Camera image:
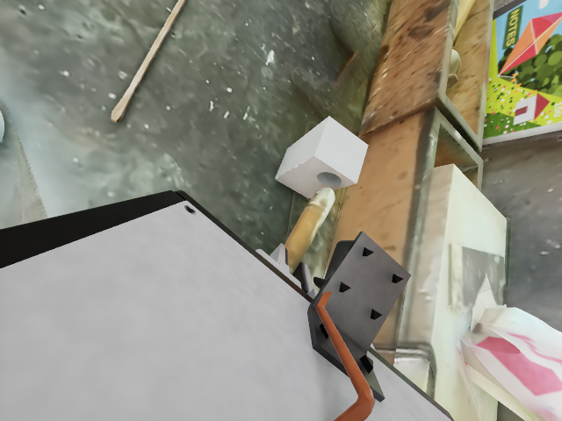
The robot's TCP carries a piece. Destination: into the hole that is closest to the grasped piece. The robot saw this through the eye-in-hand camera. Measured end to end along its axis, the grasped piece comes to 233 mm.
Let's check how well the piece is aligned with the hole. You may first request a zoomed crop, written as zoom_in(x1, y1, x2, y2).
zoom_in(230, 130, 380, 280)
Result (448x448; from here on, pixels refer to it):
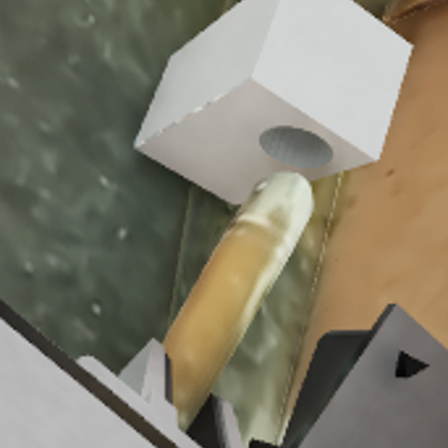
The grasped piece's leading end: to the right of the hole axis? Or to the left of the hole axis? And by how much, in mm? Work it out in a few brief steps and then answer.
Leading end at [293, 181], hole at [295, 147]
Gap along the axis ≈ 11.6 mm
Pushed straight in, it lands at [304, 148]
Its miss has a component of 8.6 px to the right
Scale that way ≈ 3.35 px/mm
Offset = 8.6 / 3.35 = 2.6 mm
Final answer: 2.6 mm right
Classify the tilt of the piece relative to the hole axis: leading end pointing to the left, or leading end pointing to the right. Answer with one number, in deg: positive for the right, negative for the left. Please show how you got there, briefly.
Leading end at [293, 181]
50 mm back along its center line: [212, 324]
If it were straight, that would be at [240, 338]
The difference has a component of 31.2 px to the left
At about 3.66 px/mm, that's 31.2 / 3.66 = 8.5 mm
Its tail end leans asin(8.5 / 50) = 10° that way, so its leading end points to the right
Final answer: 10
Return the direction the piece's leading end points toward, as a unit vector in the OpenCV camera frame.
[0.50, -0.81, 0.30]
